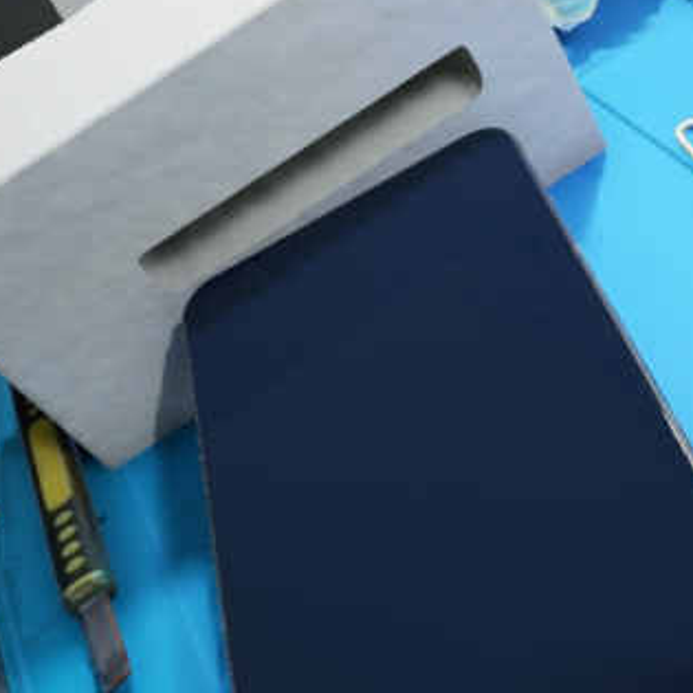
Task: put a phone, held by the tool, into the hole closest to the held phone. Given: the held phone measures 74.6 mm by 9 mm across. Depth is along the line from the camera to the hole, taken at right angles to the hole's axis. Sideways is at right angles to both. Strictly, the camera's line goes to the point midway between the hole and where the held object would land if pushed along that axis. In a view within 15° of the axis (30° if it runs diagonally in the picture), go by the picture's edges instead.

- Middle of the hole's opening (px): (314, 173)
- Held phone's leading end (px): (345, 218)
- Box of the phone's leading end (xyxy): [197, 125, 495, 304]
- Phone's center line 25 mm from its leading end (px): (371, 298)
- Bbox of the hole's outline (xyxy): [138, 53, 482, 287]
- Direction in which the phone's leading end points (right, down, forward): [-0.21, -0.59, 0.78]
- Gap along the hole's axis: 10 mm
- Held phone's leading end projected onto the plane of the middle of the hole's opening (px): (330, 191)
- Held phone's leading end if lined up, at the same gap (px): (329, 199)

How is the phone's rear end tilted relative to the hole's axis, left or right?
Left

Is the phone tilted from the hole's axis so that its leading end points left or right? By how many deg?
7 degrees right

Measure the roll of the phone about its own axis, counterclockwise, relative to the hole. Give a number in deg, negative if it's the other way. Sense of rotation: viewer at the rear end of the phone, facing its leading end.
0

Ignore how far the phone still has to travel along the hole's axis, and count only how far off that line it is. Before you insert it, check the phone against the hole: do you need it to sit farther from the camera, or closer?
Closer
